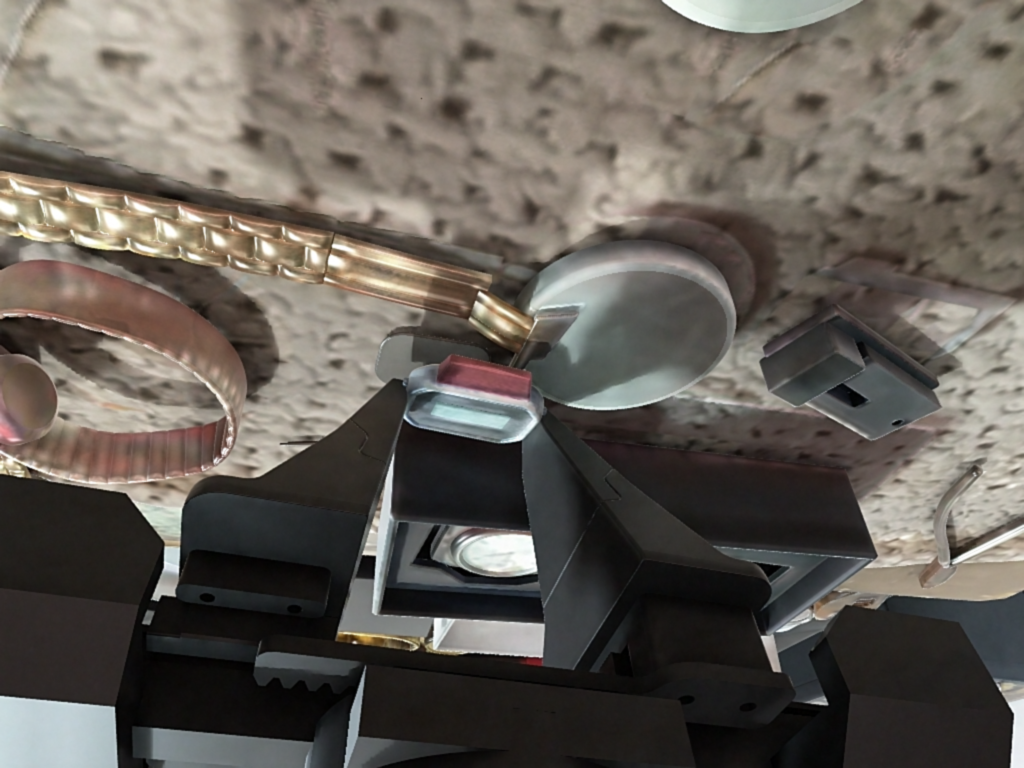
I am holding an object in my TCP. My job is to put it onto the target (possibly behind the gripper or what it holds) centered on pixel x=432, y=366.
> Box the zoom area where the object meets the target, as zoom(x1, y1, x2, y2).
zoom(320, 280, 620, 580)
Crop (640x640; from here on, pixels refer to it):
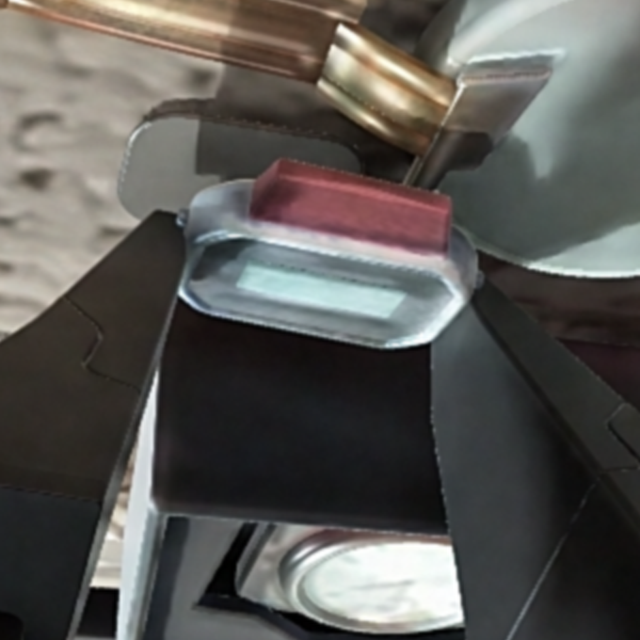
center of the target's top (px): (240, 184)
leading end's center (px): (326, 240)
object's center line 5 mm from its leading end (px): (321, 277)
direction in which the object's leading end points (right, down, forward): [0.09, -0.89, 0.44]
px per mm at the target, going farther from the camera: 5.0
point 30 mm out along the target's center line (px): (235, 386)
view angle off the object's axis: 65°
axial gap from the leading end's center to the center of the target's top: 10.2 mm
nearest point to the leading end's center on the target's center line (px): (238, 248)
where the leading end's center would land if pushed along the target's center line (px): (325, 175)
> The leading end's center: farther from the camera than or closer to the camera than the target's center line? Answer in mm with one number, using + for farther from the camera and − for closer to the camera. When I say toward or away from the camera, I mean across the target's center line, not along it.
-1.9
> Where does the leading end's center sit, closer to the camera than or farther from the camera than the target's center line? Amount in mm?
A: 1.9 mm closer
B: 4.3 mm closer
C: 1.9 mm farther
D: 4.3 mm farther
A
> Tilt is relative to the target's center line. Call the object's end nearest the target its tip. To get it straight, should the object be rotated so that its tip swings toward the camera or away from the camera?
Away from the camera
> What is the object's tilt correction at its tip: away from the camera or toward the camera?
The tip needs 12° away from the camera.
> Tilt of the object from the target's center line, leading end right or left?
right
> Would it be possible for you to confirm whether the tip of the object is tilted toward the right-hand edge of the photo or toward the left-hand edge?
It is tilted toward the right-hand edge.
